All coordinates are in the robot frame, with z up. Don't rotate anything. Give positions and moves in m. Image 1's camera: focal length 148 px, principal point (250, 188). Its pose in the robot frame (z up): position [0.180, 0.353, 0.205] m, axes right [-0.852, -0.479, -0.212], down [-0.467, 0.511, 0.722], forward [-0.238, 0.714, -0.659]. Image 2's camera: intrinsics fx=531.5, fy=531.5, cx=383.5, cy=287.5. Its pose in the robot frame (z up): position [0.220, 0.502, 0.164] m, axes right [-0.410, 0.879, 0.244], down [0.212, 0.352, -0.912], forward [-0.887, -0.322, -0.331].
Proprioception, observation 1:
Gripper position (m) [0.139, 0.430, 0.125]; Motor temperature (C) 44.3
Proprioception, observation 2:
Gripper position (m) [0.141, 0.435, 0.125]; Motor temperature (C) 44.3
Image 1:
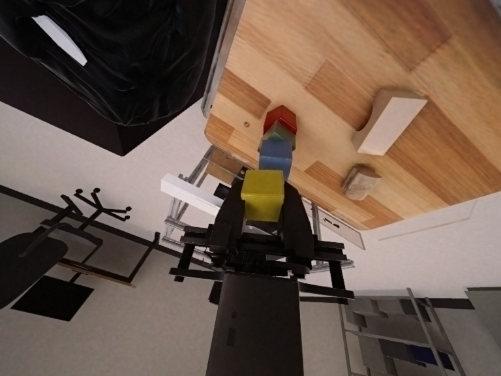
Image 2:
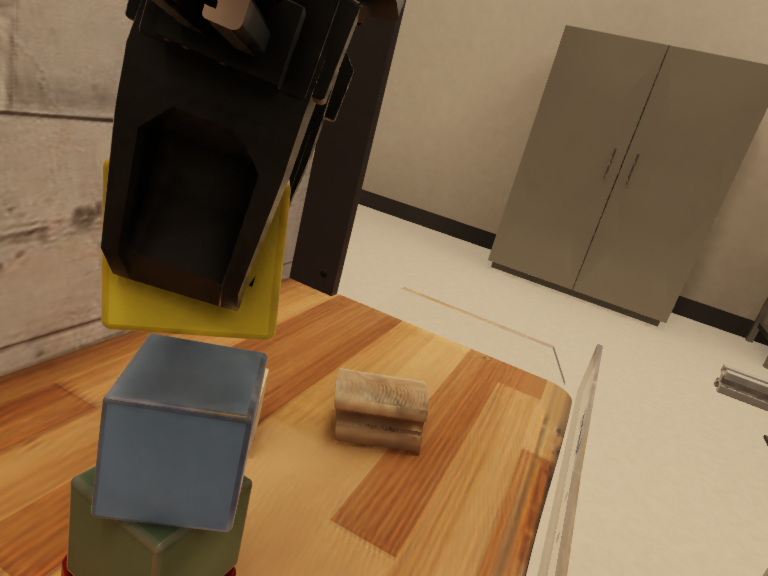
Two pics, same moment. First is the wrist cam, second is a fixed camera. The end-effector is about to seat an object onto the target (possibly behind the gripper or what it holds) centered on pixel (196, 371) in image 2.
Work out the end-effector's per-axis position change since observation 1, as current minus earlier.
[0.002, 0.005, 0.000]

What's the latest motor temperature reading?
44.3 C

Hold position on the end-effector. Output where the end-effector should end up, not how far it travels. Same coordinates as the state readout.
[0.141, 0.435, 0.125]
